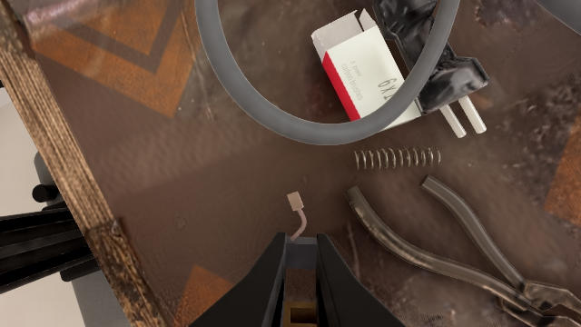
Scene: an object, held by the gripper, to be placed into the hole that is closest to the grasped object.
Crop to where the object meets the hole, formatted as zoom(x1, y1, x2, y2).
zoom(200, 137, 390, 327)
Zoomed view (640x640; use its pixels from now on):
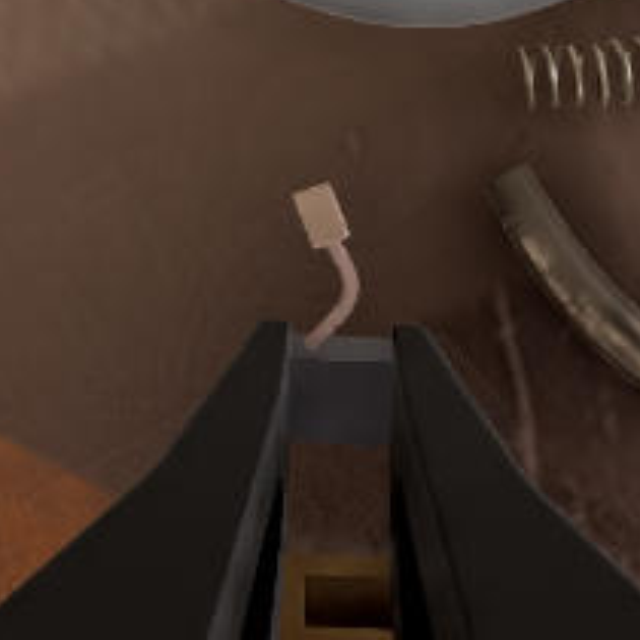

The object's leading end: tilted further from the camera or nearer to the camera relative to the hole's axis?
nearer

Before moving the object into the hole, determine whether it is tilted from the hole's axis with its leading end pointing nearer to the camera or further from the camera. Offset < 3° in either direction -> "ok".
nearer

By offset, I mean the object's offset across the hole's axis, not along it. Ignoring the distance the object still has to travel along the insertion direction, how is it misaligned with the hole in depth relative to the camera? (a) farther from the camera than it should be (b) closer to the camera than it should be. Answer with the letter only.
b

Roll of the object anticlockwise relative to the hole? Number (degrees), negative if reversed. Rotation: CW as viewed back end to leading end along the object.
-5

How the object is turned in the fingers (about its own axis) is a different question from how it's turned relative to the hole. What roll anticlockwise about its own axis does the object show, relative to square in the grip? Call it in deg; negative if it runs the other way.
-6

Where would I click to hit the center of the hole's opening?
(367, 602)

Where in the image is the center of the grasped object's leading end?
(340, 432)

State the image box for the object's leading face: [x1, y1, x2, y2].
[279, 415, 399, 450]

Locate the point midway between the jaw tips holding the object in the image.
(340, 367)

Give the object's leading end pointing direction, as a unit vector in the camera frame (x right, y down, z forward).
[0.02, 0.96, 0.29]

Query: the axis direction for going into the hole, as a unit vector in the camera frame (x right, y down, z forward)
[0.01, 0.94, 0.35]

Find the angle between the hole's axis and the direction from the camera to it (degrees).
44°

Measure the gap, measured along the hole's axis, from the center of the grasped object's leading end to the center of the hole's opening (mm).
25.2 mm

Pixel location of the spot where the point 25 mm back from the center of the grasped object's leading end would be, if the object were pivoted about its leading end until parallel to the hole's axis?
(342, 222)

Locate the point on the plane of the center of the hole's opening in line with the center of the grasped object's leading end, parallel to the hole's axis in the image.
(339, 613)
